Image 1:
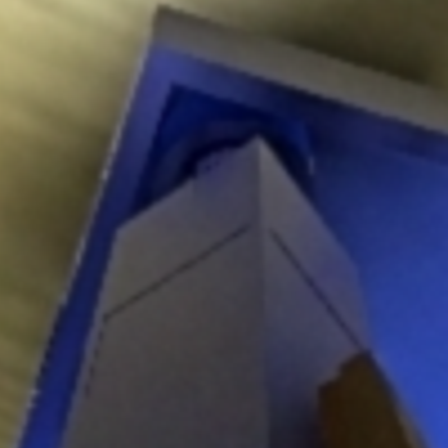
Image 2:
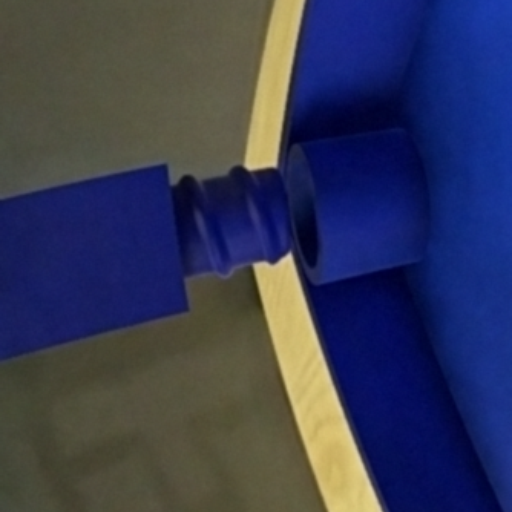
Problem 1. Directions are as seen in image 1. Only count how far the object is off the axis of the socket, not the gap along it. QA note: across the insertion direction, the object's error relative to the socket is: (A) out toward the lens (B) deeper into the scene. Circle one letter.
A
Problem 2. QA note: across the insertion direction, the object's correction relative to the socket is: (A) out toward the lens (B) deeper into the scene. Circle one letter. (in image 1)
B
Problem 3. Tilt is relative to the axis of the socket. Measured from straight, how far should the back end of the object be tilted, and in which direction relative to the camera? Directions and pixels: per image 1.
2.1°, away from the camera
